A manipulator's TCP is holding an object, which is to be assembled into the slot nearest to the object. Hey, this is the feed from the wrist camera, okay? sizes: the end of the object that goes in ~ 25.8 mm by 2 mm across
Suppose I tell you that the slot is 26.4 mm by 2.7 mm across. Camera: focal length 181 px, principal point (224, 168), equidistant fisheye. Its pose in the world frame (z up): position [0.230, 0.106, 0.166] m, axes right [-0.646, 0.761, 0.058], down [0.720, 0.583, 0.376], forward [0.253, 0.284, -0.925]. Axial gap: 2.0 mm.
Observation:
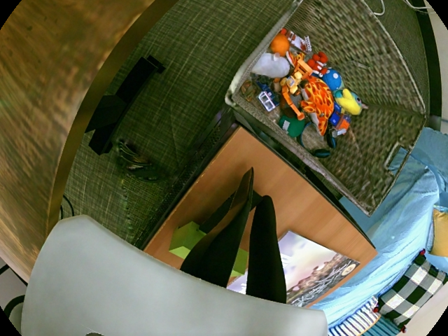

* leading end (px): (207, 234)
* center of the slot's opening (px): (206, 235)
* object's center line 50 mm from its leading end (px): (241, 203)
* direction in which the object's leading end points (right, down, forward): [-0.66, 0.71, 0.25]
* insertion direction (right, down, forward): [-0.61, 0.49, 0.62]
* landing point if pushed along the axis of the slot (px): (206, 234)
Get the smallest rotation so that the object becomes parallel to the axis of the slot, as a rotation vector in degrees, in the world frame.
[0, 26, 1]
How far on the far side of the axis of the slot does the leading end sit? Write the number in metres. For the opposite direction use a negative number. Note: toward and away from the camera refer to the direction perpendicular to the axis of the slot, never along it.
0.000
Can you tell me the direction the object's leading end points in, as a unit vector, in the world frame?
[1.00, -0.01, 0.00]
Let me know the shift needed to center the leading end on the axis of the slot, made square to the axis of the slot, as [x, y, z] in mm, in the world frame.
[0.3, 0.1, 0.5]
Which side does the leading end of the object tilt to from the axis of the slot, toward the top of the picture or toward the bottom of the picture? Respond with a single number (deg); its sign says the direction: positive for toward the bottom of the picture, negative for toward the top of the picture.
17
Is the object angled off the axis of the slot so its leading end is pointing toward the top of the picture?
no
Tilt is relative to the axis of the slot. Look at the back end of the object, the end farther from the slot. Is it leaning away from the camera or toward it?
Away
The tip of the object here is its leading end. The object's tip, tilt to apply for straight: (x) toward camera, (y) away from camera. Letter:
y
